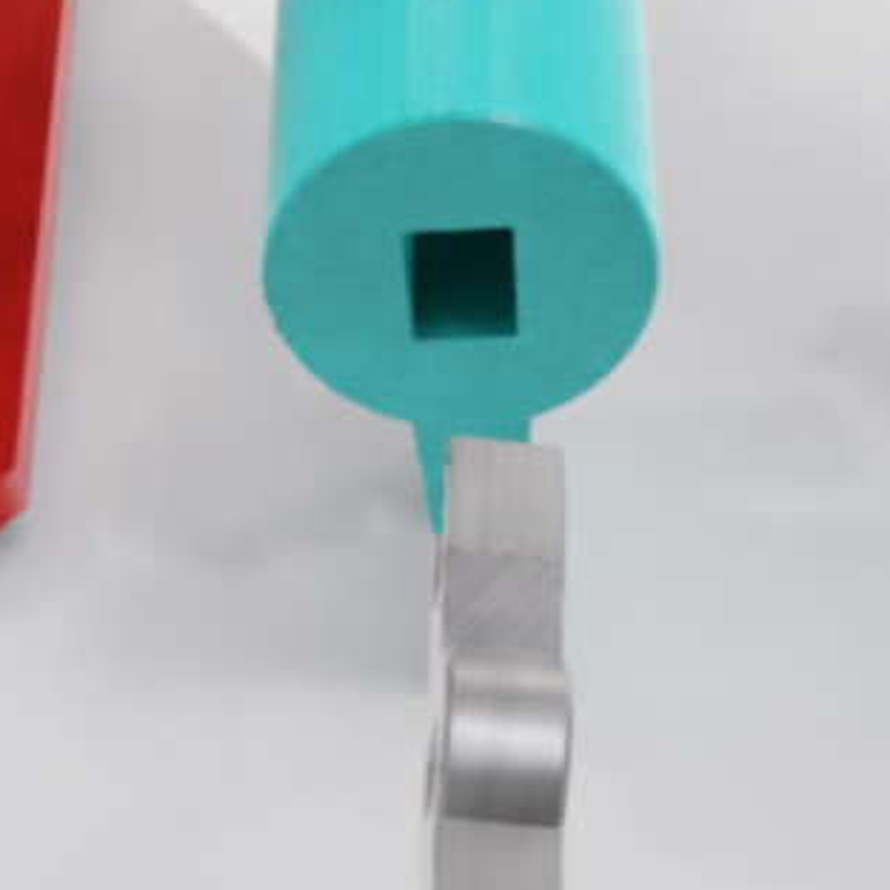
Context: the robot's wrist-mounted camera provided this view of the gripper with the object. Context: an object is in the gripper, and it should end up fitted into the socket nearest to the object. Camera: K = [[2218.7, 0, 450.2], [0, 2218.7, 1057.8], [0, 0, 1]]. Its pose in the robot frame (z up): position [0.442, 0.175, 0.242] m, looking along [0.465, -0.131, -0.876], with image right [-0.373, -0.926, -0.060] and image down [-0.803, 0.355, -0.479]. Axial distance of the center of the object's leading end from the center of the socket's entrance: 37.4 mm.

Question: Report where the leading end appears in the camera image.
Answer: (496, 496)
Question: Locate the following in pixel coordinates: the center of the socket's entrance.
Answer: (461, 285)
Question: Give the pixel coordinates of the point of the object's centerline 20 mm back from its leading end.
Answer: (494, 657)
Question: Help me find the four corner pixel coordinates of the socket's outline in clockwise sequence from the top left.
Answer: (401, 232), (513, 227), (518, 336), (412, 341)
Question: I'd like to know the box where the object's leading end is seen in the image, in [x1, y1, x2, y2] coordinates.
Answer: [433, 432, 563, 556]
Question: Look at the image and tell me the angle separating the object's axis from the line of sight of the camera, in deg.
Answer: 41
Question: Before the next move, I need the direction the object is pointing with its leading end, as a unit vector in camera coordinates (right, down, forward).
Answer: [0.02, -0.82, 0.57]
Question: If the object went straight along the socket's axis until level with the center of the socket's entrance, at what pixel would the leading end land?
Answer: (492, 206)
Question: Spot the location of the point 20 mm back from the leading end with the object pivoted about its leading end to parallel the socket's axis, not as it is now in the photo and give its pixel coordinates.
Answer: (499, 673)
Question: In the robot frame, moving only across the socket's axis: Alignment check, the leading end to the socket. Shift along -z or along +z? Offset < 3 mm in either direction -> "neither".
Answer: -z
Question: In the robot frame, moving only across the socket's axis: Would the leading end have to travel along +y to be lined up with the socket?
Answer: Yes
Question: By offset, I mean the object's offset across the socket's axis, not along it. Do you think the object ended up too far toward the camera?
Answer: Yes
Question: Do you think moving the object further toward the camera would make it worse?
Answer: Yes
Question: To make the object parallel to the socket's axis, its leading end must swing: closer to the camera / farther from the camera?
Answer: Closer
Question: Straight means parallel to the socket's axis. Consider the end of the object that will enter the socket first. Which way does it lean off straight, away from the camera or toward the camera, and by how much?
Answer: Away from the camera, 6°
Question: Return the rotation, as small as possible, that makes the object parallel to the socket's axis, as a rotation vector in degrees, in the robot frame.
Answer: [-2, -5, 1]
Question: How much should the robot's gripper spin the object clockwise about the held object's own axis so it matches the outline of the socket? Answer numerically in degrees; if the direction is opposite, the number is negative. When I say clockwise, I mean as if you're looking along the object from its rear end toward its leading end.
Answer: -10
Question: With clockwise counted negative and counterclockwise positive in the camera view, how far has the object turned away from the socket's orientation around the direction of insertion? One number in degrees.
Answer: -10°
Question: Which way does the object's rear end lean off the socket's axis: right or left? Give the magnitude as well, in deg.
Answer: 1 deg left
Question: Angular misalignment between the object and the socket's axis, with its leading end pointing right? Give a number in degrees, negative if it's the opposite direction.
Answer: 1
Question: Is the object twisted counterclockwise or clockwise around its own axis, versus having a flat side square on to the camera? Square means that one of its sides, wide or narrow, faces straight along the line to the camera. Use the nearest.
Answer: Clockwise
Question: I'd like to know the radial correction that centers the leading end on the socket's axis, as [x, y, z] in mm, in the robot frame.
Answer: [1.3, 3.3, -9.6]
